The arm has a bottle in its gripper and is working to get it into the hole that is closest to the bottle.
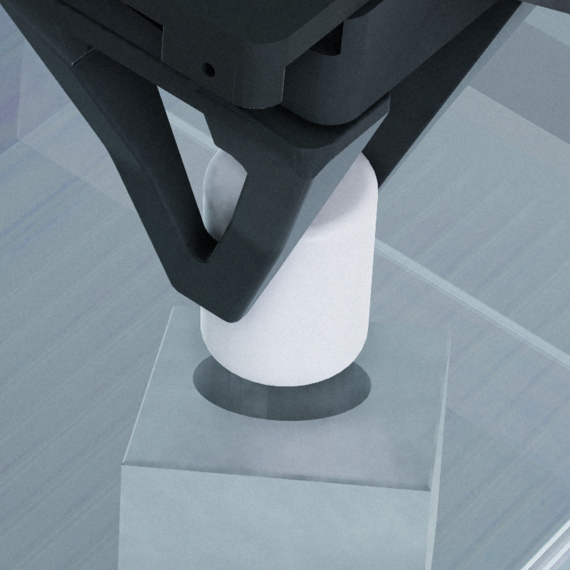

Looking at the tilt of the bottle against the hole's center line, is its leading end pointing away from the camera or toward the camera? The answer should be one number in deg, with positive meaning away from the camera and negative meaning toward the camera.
+20
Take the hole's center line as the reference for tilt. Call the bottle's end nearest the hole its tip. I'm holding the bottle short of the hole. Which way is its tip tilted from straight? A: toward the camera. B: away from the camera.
B
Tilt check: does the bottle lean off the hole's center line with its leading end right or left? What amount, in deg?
0°
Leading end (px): (283, 331)
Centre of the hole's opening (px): (282, 380)
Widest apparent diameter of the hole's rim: 178 px
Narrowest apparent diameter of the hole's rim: 77 px
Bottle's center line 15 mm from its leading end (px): (286, 271)
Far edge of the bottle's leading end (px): (287, 273)
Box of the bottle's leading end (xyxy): [201, 273, 366, 390]
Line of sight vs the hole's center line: 64°
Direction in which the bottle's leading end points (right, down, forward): [-0.08, 0.73, 0.68]
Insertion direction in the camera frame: [-0.07, 0.92, 0.38]
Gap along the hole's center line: 10.0 mm
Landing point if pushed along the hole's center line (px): (281, 380)
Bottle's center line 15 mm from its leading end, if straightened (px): (288, 255)
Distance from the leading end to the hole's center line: 0.3 mm
